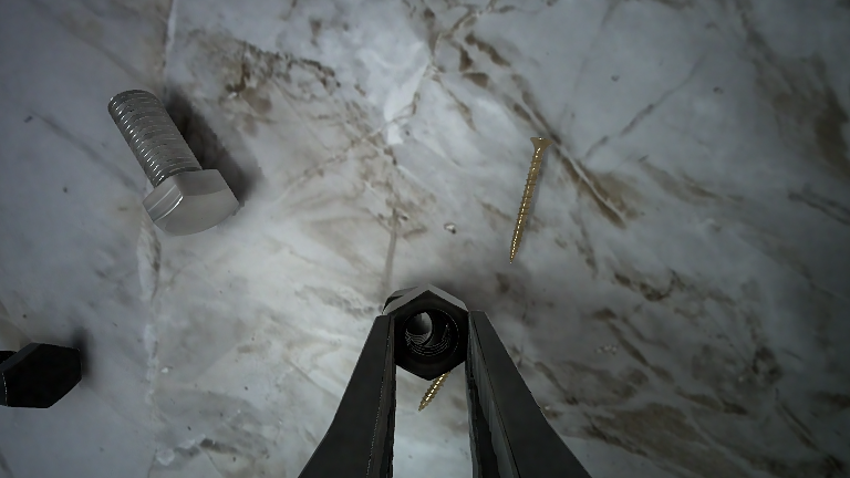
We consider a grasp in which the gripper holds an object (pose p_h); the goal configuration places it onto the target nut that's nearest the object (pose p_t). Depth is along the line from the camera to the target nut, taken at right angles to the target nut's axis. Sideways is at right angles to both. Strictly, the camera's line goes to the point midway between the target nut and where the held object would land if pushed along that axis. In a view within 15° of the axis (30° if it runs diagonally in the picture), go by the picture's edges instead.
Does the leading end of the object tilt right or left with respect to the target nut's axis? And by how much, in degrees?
left, 9°

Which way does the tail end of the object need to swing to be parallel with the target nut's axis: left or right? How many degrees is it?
left, 9°

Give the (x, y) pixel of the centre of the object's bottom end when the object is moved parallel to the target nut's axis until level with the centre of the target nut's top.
(431, 313)

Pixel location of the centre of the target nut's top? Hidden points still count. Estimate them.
(411, 327)

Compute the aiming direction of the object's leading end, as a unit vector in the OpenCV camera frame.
[-0.02, -0.08, 1.00]

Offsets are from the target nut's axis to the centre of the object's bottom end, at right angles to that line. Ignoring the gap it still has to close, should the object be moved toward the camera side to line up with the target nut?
No

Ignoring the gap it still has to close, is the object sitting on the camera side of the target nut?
Yes

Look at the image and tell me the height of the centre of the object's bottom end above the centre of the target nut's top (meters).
0.0098 m

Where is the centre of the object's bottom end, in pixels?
(427, 323)
